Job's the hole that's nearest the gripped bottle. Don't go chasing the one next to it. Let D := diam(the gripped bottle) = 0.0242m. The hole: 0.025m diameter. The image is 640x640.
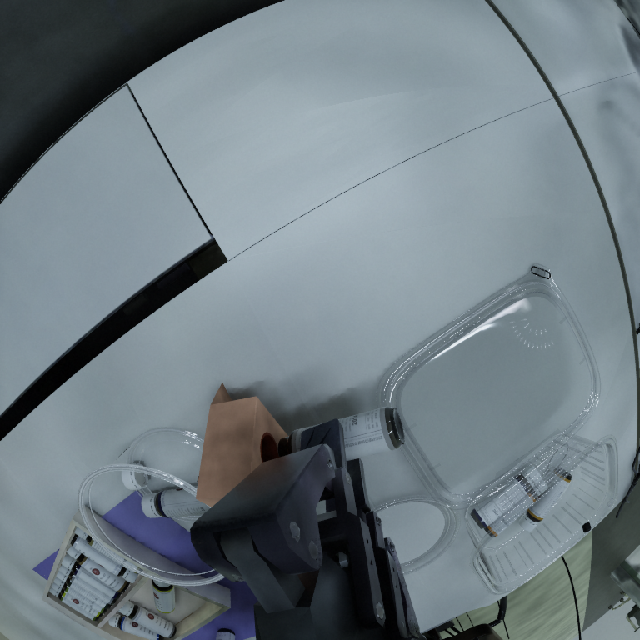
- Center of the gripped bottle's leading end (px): (286, 452)
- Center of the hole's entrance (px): (270, 455)
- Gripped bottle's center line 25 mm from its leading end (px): (323, 444)
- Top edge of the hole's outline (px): (267, 434)
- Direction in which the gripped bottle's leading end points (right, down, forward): [-0.89, 0.34, 0.31]
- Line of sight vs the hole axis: 68°
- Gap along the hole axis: 5 mm
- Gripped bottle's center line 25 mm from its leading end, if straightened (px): (326, 445)
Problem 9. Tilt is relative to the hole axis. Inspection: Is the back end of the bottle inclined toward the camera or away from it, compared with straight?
The back end is inclined 11° toward the camera.
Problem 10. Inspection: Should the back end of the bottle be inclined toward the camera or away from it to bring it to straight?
The back end should be inclined 11° away from the camera.
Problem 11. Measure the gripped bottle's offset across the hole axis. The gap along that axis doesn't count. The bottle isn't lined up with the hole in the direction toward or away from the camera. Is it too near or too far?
Too far
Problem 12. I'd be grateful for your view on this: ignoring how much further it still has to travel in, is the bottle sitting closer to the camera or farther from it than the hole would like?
farther
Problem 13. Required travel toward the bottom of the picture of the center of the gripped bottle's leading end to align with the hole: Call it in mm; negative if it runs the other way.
+1
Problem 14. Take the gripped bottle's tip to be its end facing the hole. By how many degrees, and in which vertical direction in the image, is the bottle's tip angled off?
2° down
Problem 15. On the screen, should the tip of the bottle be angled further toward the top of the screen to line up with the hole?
Yes
